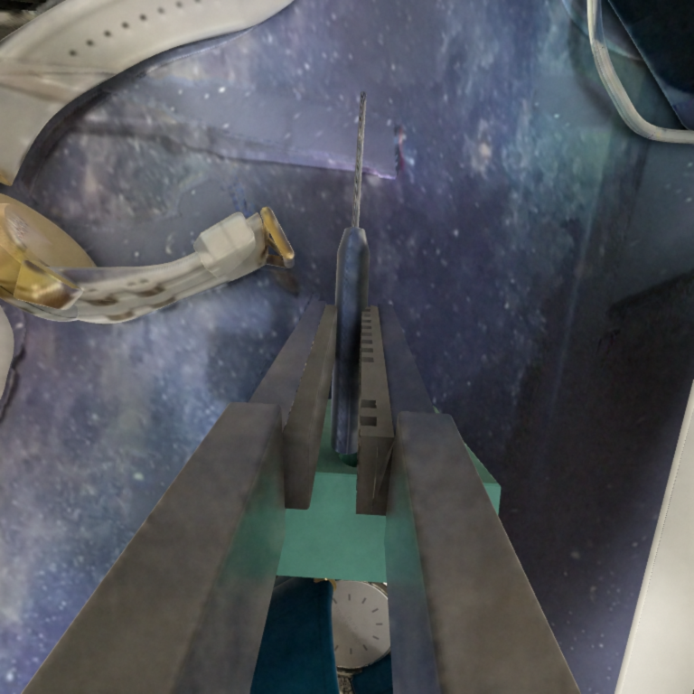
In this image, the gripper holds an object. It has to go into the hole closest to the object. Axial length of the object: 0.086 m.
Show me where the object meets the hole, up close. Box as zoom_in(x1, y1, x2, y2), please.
zoom_in(220, 270, 450, 500)
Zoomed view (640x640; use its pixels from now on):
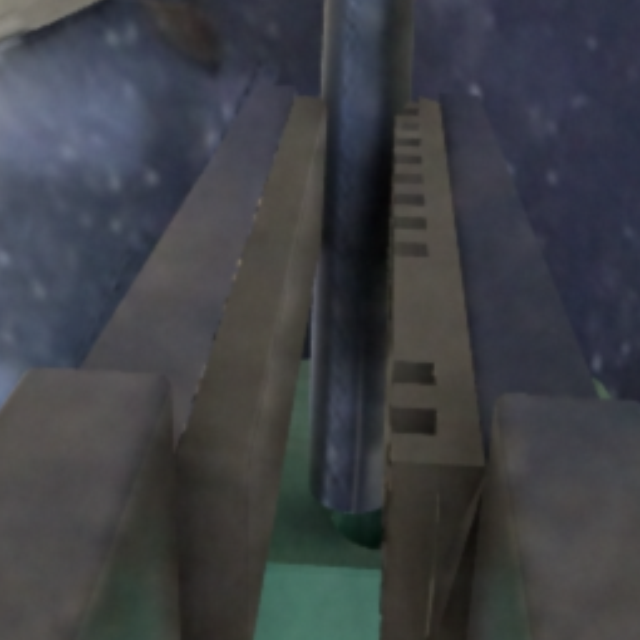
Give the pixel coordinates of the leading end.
(351, 493)
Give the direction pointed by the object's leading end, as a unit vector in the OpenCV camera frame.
[-0.04, 0.99, 0.11]
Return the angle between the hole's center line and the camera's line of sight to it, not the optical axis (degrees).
68 deg
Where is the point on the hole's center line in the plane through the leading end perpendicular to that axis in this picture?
(382, 495)
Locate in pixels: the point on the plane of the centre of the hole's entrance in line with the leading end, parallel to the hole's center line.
(350, 518)
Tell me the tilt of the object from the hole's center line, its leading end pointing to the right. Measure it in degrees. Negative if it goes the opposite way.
+1
